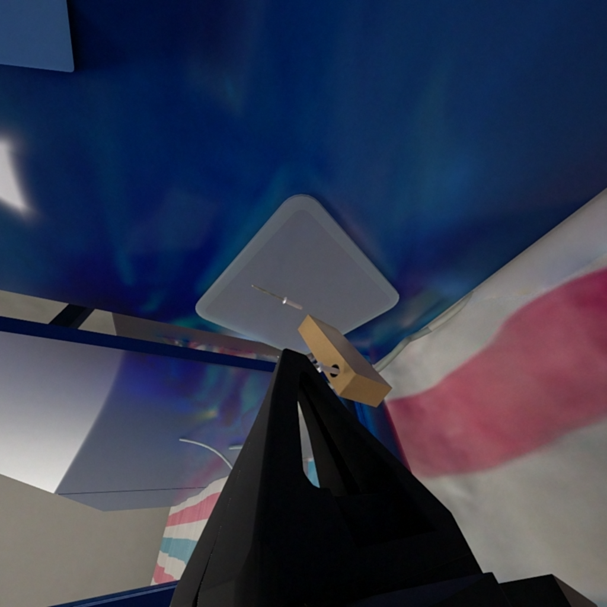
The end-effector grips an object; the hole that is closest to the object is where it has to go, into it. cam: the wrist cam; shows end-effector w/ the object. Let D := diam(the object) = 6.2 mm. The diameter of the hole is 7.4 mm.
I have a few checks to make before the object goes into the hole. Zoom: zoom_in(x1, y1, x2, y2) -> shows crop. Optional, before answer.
zoom_in(280, 320, 380, 420)
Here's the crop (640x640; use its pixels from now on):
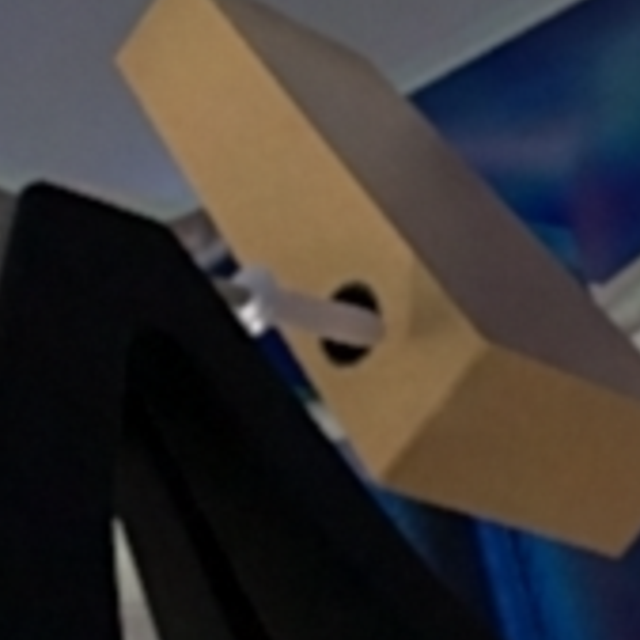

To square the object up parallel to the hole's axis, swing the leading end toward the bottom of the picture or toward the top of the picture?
down

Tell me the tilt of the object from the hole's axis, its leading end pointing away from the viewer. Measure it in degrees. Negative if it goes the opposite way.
+4

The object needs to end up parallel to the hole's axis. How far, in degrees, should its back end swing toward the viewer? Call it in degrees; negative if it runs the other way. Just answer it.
-4

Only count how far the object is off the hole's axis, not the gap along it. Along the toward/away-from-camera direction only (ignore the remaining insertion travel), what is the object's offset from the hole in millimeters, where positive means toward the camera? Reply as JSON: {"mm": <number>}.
{"mm": 7.4}

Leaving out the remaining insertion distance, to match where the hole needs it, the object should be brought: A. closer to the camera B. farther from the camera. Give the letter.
B
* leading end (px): (378, 331)
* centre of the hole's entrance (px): (349, 323)
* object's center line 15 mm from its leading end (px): (271, 304)
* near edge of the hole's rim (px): (374, 333)
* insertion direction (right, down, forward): [0.76, 0.42, 0.49]
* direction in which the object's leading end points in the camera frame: [0.74, 0.35, 0.57]
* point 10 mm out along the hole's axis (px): (279, 297)
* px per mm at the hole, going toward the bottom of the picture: 10.1
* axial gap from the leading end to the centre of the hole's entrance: 0.32 cm
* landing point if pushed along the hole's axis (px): (401, 340)
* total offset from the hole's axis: 0.74 cm
